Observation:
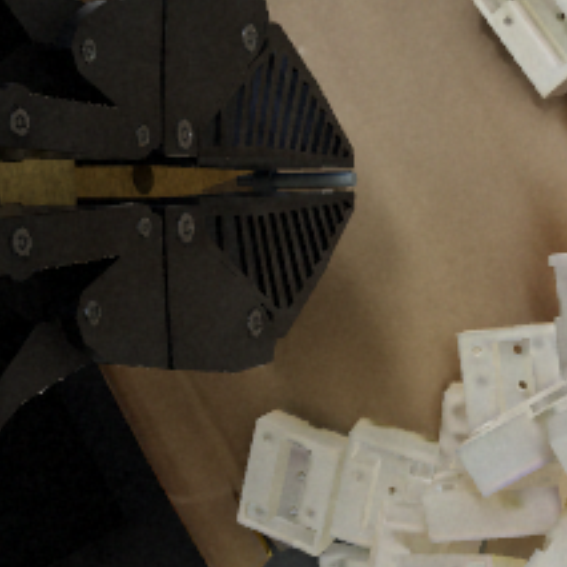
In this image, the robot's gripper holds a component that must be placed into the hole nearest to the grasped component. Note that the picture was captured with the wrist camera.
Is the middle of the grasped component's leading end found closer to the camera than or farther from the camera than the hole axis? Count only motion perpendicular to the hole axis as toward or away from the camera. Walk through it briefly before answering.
Leading end at [238, 180], hole at [143, 176]
Gap along the axis ≈ 27.3 mm
Pushed straight in, it lands at [140, 193]
Its miss has a component of 4.5 px closer to the camera
Scale that way ≈ 2.37 px/mm
Offset = 4.5 / 2.37 = 1.9 mm
So: Closer

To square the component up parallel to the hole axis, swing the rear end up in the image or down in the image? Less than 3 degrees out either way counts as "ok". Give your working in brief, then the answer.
Leading end at [238, 180]
20 mm back along its center line: [319, 180]
If it were straight, that would be at [318, 170]
The difference has a component of 10.2 px down in the image
At about 4.68 px/mm, that's 10.2 / 4.68 = 2.2 mm
Its rear end leans asin(2.2 / 20) = 6° that way, so its leading end points up in the image
So: Up

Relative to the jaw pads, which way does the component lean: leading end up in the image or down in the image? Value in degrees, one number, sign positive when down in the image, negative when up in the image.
-1

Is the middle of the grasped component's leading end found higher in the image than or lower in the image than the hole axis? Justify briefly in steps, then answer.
Leading end at [238, 180], hole at [143, 176]
Gap along the axis ≈ 27.3 mm
Pushed straight in, it lands at [140, 193]
Its miss has a component of 16.7 px down in the image
Scale that way ≈ 4.29 px/mm
Offset = 16.7 / 4.29 = 3.9 mm
So: Lower

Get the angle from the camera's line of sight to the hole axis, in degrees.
55 degrees

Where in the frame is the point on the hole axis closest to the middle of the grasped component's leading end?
[240, 162]

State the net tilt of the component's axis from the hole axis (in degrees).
6 degrees
